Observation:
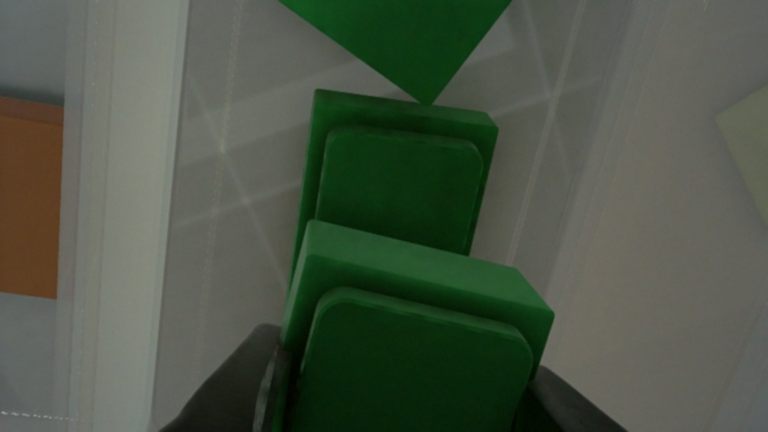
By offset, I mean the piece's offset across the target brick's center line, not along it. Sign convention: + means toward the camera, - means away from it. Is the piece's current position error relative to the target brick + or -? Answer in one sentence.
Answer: The error is +.
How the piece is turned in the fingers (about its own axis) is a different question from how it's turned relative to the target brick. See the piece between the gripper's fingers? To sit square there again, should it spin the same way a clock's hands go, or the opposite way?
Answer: It should spin the opposite way to a clock's hands, by 6.2°.
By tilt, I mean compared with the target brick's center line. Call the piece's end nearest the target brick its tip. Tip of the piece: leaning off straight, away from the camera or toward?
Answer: Away
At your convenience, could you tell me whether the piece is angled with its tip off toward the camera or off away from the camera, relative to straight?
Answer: Away
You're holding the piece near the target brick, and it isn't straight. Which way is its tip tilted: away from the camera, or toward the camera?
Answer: away
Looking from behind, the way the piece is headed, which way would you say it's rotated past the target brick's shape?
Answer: Clockwise.
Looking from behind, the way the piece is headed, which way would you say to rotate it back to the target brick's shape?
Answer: Counterclockwise.
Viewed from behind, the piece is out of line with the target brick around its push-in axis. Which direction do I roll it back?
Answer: Counterclockwise
